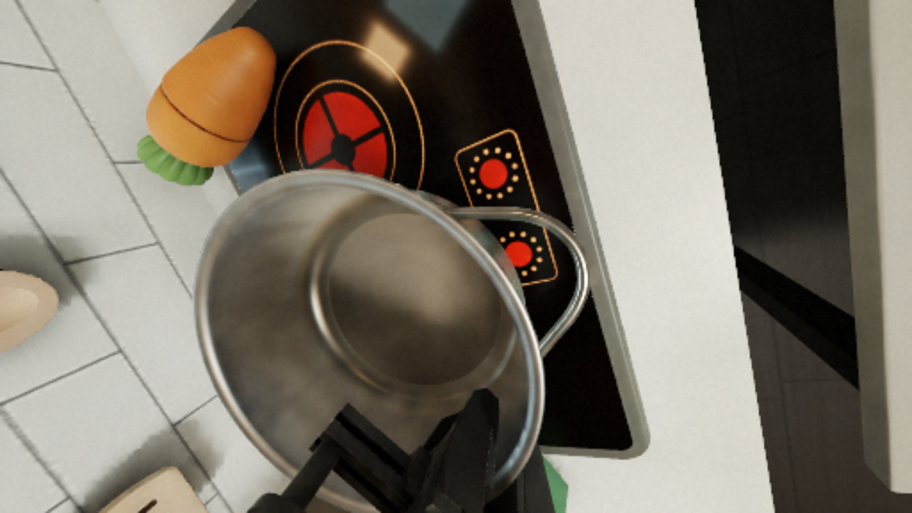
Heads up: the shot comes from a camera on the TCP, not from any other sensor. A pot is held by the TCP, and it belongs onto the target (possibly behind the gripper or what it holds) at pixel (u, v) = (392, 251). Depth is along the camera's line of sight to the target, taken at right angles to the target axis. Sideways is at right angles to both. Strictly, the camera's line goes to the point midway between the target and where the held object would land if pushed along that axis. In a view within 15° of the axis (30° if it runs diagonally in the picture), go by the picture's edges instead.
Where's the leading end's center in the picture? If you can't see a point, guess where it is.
(409, 305)
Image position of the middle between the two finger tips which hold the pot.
(489, 424)
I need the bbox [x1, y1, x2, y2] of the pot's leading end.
[320, 199, 514, 395]
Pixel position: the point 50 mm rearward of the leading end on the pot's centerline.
(347, 366)
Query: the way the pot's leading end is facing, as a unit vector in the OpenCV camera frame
[0.25, -0.24, 0.94]
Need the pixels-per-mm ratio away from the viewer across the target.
1.5
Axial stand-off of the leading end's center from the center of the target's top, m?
0.019 m
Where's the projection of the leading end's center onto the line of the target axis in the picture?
(371, 263)
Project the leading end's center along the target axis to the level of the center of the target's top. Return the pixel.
(426, 288)
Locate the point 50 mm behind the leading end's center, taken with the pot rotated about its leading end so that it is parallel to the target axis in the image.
(335, 376)
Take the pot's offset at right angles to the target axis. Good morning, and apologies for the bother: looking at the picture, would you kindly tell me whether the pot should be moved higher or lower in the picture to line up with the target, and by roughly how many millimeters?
Higher, by 27 mm
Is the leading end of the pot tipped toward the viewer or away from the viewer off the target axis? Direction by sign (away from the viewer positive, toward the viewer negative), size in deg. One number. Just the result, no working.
9
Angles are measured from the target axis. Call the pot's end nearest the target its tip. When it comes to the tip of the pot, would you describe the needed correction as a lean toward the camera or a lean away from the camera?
Toward
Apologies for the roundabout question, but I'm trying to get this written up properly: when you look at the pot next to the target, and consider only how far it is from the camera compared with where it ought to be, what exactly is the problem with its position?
It's too close to the camera
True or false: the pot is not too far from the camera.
True
